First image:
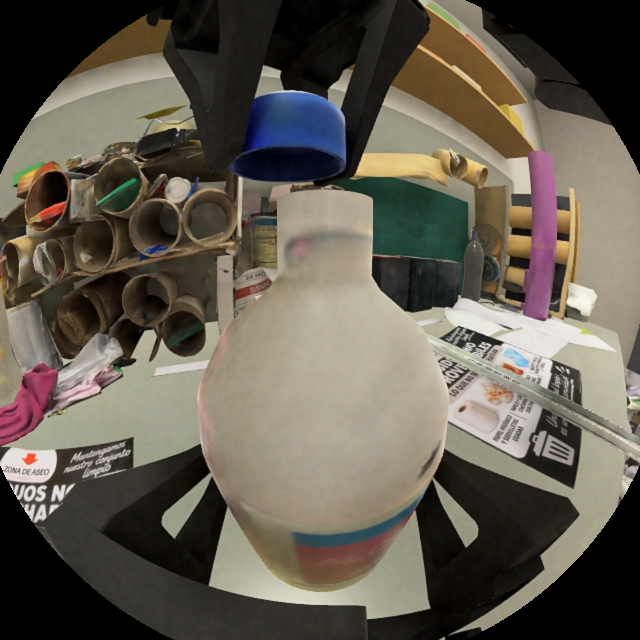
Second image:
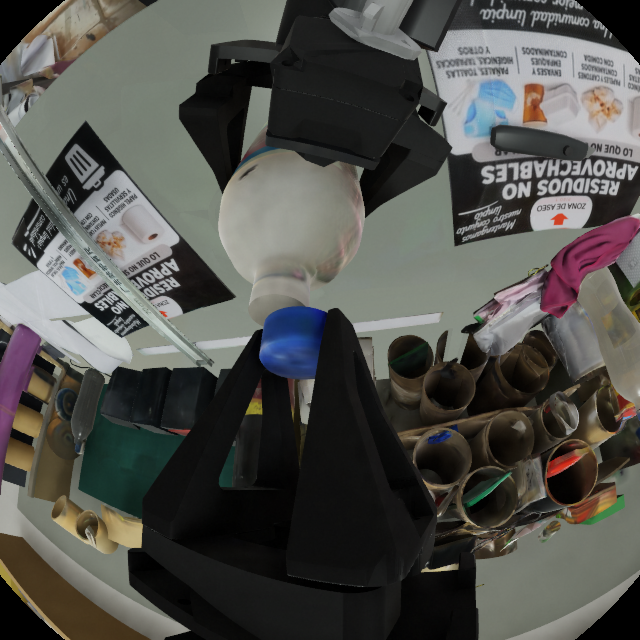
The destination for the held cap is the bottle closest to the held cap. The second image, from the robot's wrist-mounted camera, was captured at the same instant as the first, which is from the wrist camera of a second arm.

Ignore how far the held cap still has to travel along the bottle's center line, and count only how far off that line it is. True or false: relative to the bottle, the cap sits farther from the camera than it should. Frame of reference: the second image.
False
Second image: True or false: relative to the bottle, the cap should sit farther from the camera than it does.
True
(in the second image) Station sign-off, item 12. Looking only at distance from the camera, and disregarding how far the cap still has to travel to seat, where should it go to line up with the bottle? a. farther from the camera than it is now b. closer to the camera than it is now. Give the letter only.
a
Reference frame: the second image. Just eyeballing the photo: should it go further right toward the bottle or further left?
It should go further left.
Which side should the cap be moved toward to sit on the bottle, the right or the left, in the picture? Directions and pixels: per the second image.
left
